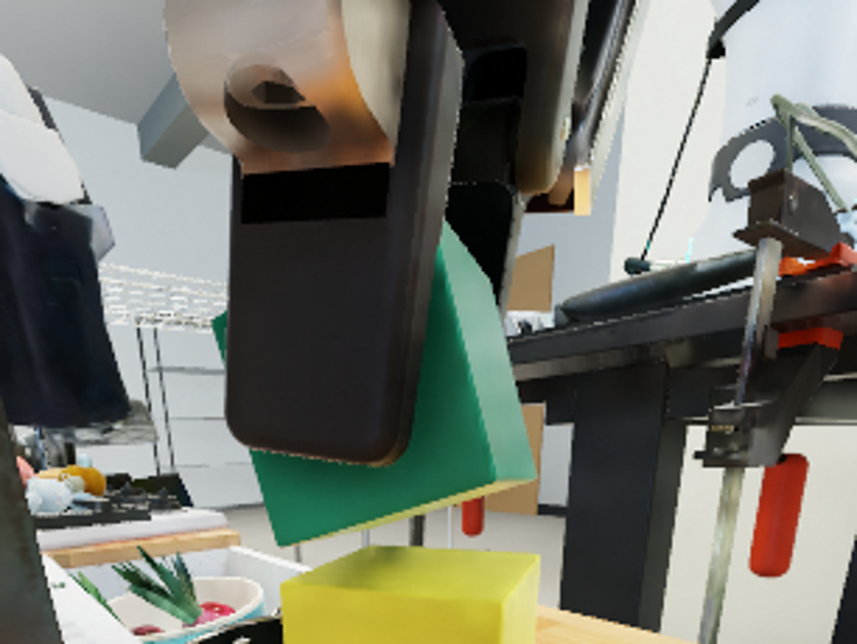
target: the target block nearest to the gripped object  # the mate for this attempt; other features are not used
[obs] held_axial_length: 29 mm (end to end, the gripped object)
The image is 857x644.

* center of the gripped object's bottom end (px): [417, 511]
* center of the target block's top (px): [420, 565]
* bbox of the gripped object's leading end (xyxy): [275, 479, 538, 549]
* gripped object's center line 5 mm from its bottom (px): [408, 476]
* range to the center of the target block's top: 7.9 cm
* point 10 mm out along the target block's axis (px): [420, 494]
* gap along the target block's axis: 0.0075 m
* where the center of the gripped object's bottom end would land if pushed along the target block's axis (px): [417, 564]
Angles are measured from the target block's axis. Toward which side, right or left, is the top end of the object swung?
left
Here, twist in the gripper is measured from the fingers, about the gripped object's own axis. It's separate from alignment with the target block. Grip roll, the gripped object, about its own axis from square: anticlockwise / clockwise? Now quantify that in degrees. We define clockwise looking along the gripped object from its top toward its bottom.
0 deg
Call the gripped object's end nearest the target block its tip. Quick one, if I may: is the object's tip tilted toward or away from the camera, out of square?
Toward
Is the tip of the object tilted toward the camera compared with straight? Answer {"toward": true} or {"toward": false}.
{"toward": true}
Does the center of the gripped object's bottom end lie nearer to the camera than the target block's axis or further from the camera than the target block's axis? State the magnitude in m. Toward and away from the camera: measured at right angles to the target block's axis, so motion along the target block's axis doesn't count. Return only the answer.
0.0007 m further
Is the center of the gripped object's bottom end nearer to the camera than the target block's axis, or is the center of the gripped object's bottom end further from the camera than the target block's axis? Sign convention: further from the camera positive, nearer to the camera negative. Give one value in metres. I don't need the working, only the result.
0.0007
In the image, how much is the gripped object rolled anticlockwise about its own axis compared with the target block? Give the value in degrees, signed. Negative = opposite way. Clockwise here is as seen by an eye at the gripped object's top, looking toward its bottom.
0
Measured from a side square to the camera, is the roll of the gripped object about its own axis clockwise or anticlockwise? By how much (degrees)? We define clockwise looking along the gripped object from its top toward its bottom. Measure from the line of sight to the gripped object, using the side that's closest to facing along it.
20 deg clockwise
